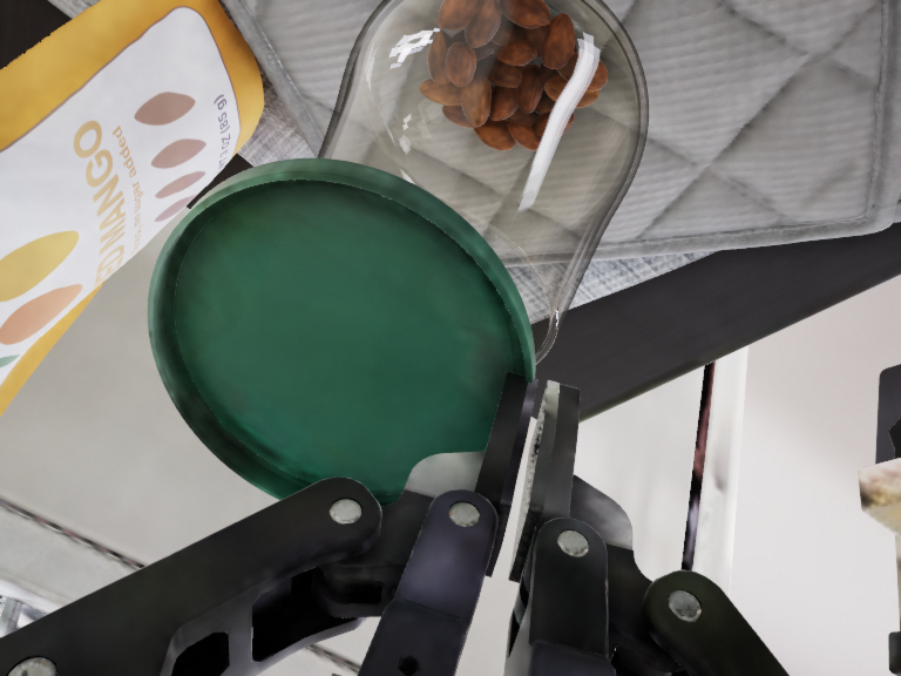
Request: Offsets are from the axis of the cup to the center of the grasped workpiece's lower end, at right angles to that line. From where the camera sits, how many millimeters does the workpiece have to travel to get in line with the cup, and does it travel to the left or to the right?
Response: 11.5 mm, to the right

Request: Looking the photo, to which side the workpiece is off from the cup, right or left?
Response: Left

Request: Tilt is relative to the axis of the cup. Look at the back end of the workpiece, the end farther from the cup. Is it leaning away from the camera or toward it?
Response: Toward it
